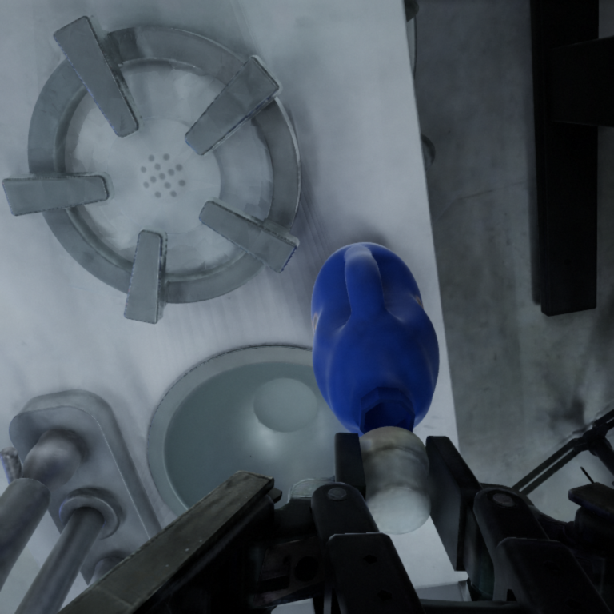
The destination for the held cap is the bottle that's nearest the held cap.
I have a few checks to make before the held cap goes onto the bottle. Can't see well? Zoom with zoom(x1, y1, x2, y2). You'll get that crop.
zoom(290, 340, 490, 540)
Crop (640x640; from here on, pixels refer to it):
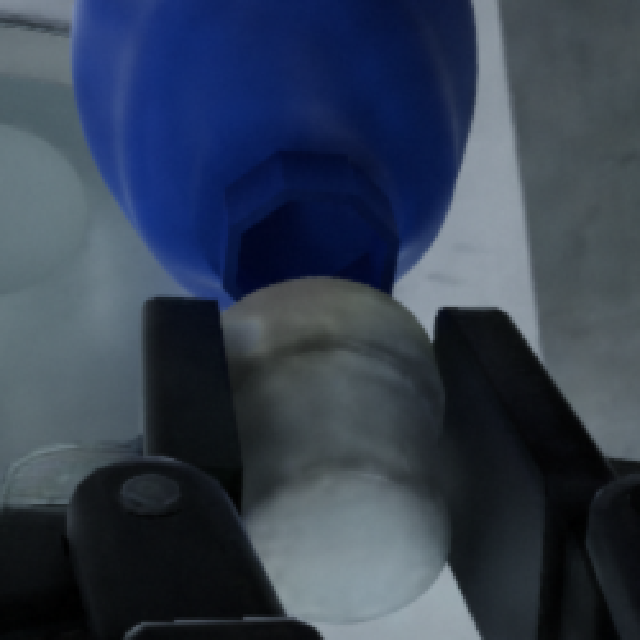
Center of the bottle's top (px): [311, 265]
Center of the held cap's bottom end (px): [312, 373]
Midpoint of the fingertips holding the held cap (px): [318, 395]
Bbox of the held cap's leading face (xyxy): [190, 273, 435, 468]
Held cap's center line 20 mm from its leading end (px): [337, 519]
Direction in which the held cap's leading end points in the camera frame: [0.03, -0.40, 0.92]
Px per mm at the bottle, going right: 9.3
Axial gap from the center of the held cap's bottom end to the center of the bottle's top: 13.0 mm
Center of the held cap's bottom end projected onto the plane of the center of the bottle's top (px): [299, 296]
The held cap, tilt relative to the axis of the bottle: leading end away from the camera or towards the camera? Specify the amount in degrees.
Towards, 0.7°
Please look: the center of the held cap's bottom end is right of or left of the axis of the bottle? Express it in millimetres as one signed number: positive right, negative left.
-1.9
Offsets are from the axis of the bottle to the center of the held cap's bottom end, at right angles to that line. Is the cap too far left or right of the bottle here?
left
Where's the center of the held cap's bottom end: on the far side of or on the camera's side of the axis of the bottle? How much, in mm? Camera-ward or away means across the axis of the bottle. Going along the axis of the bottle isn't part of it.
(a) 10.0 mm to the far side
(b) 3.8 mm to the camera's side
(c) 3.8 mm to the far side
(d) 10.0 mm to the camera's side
c
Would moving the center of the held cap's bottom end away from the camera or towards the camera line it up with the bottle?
Towards
